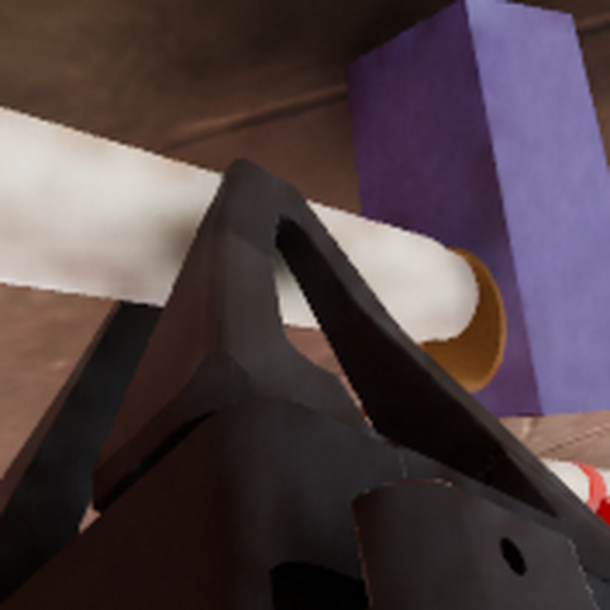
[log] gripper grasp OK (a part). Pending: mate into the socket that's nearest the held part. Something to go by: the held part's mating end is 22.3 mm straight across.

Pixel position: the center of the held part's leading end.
[443, 294]
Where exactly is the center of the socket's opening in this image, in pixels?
[456, 318]
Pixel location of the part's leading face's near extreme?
[480, 295]
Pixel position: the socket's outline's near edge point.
[501, 318]
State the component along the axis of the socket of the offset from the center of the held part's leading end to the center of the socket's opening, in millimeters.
4.3 mm
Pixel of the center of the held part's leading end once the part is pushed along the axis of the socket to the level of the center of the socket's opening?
[457, 294]
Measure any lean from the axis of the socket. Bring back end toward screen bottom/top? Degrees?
Toward screen bottom, 7.1°
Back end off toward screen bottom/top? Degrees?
Toward screen top, 7.1°
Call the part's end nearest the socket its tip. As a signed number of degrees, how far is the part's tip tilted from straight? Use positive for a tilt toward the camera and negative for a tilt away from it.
-16.2°
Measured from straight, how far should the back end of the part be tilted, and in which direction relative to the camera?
16.2°, away from the camera
